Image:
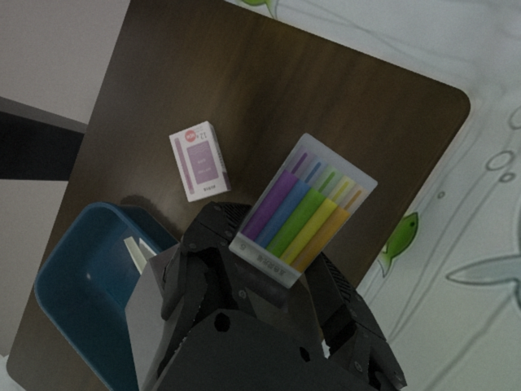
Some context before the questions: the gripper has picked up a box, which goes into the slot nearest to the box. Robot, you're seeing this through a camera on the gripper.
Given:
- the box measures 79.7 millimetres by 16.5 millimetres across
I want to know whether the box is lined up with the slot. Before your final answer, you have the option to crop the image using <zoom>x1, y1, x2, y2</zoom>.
<zoom>140, 80, 380, 320</zoom>
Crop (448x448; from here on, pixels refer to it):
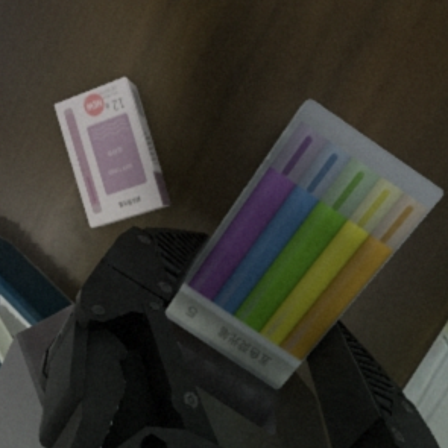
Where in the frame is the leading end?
(220, 345)
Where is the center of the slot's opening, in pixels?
(201, 371)
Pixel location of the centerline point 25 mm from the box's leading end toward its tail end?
(244, 313)
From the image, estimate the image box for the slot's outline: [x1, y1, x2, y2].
[121, 318, 276, 437]
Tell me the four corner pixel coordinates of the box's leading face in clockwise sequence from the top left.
(167, 301), (275, 373), (277, 392), (160, 314)
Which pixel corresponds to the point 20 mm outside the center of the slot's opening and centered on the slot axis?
(220, 339)
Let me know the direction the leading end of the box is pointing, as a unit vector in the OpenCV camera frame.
[-0.55, 0.81, 0.19]
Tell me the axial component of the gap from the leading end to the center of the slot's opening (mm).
5.5
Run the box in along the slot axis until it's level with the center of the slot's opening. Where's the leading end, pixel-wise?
(216, 353)
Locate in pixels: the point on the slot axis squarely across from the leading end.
(206, 363)
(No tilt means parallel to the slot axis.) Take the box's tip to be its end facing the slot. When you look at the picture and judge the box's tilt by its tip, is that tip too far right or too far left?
The tip is too far left.
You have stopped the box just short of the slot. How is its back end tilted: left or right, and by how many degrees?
Right, 6°
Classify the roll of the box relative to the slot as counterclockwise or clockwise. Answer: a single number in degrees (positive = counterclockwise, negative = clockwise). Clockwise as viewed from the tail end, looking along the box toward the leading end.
7
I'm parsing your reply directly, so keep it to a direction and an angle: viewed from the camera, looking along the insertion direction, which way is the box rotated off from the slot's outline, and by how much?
counterclockwise 7°
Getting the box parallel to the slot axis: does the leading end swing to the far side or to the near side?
near side
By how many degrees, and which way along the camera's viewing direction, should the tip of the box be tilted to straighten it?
3° toward the camera
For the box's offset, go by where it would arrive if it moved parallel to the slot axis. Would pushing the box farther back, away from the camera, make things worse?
Yes
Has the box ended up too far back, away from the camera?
Yes
